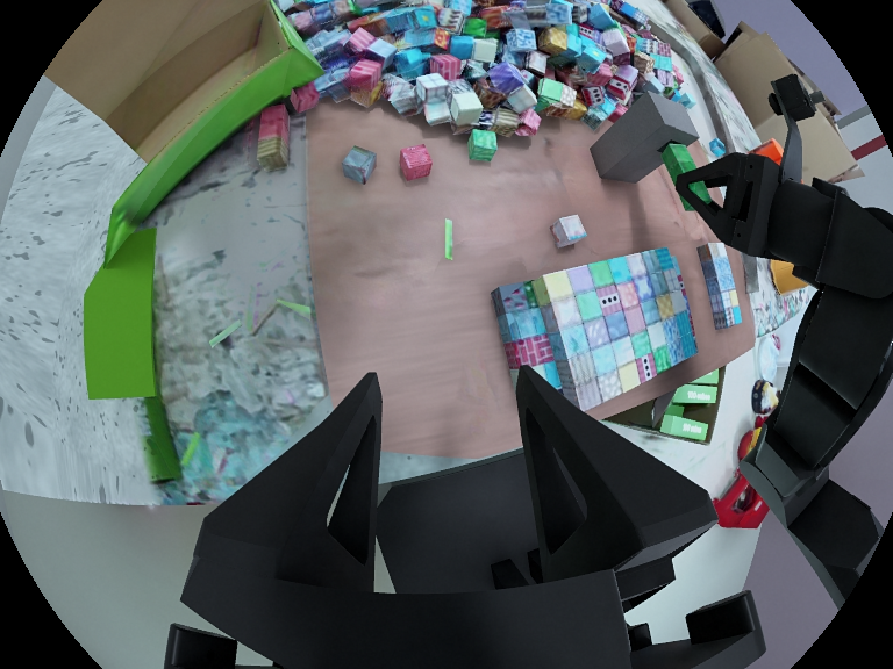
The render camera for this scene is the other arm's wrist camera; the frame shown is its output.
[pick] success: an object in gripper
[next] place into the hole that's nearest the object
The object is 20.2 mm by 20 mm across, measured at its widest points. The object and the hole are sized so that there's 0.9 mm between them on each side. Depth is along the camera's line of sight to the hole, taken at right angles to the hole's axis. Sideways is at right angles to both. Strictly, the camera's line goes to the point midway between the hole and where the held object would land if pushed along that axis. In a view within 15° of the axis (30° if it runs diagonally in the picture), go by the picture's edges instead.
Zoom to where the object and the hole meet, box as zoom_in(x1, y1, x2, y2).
zoom_in(600, 110, 720, 230)
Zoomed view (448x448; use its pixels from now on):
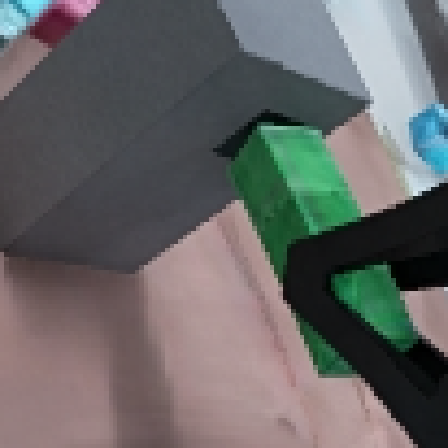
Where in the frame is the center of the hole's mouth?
[264, 140]
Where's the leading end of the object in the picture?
[271, 149]
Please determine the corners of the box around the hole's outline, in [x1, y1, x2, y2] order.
[209, 109, 318, 168]
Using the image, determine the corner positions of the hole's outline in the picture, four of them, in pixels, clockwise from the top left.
[209, 152], [265, 109], [318, 128], [263, 168]
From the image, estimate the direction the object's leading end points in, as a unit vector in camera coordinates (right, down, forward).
[-0.14, -0.98, 0.16]
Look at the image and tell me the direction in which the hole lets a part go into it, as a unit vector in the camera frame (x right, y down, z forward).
[-0.14, -0.99, 0.07]
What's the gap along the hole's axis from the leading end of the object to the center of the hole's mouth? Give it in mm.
2.8 mm
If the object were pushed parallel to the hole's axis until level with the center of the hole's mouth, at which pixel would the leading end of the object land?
[267, 139]
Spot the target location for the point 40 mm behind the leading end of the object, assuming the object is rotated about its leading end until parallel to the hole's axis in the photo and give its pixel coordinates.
[328, 291]
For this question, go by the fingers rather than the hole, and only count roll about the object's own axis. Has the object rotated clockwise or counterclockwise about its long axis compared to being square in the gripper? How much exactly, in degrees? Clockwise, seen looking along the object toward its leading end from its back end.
Hard to tell from this view: somewhere between 14° counterclockwise and 41° counterclockwise. A closer look or another angle would help.
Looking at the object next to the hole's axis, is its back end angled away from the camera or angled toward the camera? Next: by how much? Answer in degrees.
Toward, 4°
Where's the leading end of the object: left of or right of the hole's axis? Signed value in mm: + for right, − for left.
0.8
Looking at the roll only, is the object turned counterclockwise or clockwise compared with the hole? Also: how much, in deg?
Unclear from this view: probably between 2° clockwise and 26° counterclockwise. A closer look or another angle would help.
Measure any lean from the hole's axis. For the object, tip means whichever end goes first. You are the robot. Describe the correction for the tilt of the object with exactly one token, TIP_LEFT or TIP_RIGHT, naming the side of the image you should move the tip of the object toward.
TIP_RIGHT
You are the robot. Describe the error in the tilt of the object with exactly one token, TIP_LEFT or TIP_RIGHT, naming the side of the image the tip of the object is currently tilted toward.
TIP_LEFT
